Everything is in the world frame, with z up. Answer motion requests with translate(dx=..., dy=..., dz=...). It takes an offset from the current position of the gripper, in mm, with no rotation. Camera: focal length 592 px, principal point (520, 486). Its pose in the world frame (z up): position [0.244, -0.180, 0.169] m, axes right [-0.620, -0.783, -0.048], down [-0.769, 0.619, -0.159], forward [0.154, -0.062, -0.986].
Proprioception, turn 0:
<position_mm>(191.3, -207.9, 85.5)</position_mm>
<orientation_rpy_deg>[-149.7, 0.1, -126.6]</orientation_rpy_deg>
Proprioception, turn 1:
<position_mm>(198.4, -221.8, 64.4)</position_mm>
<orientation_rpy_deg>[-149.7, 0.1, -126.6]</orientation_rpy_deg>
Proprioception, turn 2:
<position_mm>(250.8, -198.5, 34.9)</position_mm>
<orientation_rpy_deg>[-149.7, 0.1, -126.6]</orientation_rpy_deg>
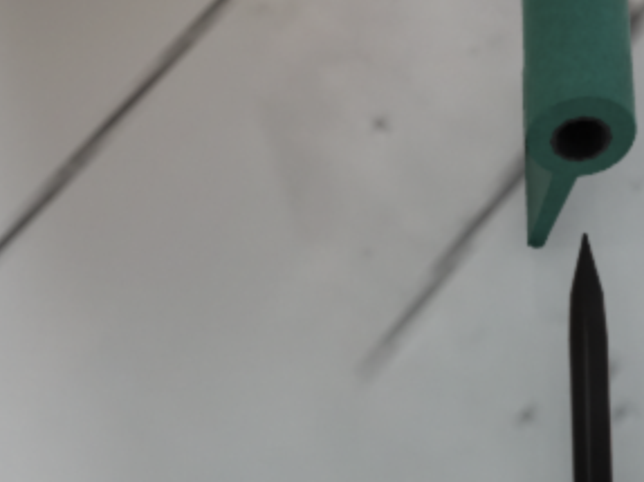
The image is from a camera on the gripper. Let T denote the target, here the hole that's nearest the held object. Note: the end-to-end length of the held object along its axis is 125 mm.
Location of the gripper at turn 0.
(191.3, -207.9, 85.5)
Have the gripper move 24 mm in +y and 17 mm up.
translate(dx=0.0, dy=24.0, dz=17.0)
